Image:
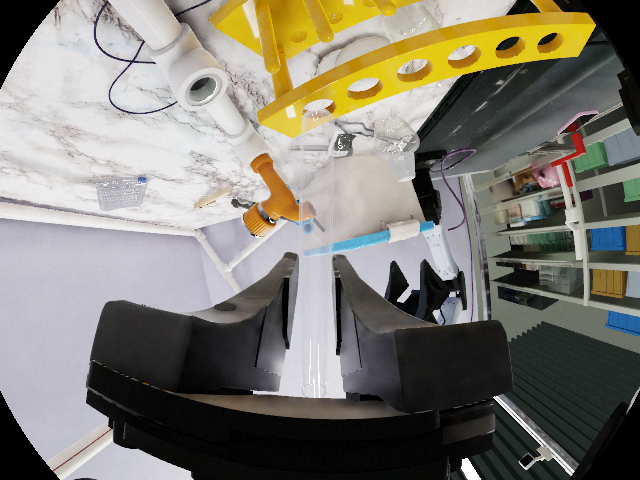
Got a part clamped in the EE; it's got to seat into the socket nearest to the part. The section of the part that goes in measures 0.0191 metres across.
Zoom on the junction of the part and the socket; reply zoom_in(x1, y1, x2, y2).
zoom_in(260, 50, 430, 220)
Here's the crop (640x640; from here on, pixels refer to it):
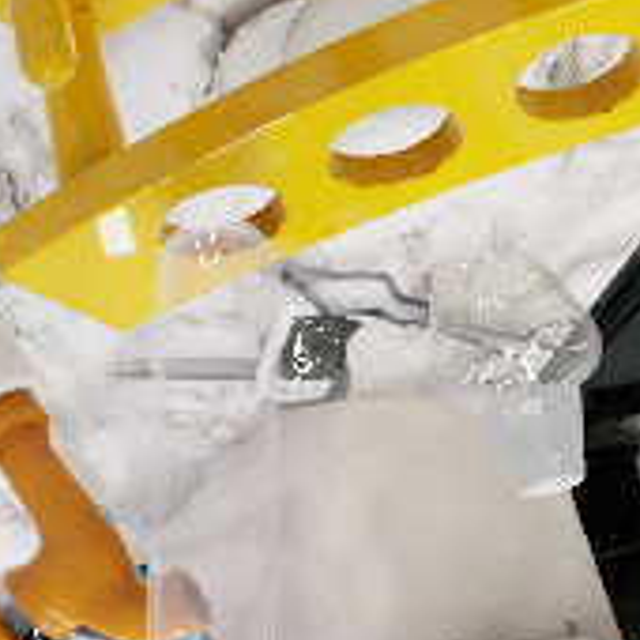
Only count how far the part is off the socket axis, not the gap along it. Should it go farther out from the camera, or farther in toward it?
Farther out from the camera, 9.1 mm.
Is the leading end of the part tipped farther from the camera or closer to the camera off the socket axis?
closer
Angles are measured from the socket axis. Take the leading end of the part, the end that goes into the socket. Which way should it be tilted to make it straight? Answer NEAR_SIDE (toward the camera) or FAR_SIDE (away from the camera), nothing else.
FAR_SIDE
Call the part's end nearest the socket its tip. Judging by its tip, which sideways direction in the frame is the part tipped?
Right
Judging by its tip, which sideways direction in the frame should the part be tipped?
Left
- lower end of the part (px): [219, 220]
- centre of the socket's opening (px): [223, 224]
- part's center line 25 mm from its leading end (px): [216, 370]
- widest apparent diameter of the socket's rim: 132 px
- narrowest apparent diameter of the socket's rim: 67 px
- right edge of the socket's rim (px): [287, 209]
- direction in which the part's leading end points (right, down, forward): [0.02, -0.98, -0.19]
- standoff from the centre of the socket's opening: 4.7 mm
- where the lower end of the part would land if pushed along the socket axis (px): [212, 197]
